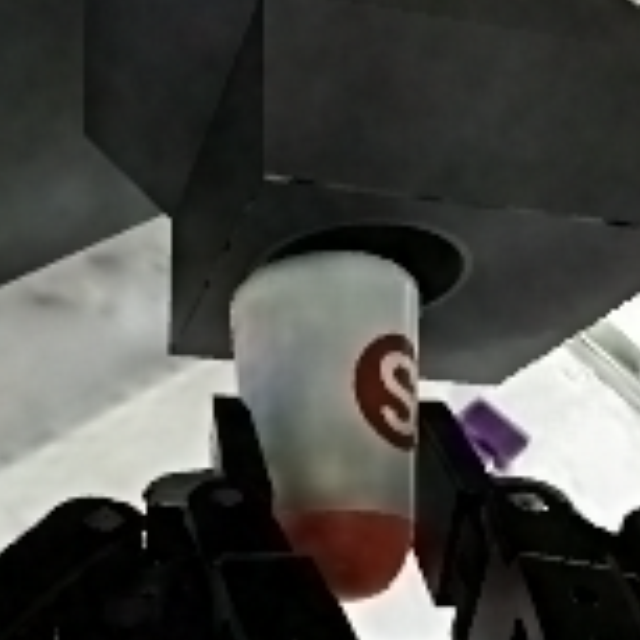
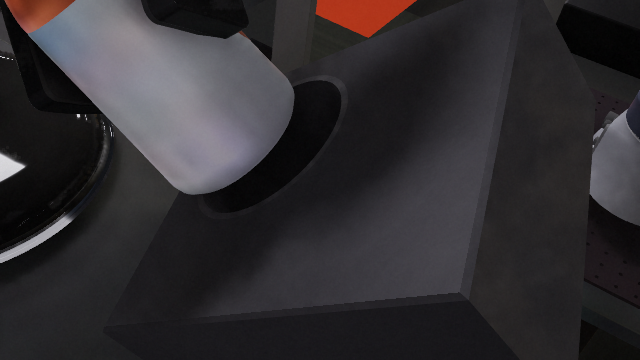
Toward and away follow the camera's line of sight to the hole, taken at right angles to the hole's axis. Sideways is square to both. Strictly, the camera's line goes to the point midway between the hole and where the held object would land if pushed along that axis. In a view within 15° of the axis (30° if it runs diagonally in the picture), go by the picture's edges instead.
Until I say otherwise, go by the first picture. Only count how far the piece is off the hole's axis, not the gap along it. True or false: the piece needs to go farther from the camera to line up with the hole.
True

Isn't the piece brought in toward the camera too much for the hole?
Yes

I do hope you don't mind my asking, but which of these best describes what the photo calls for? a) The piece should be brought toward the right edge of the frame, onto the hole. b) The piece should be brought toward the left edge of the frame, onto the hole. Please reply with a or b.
a
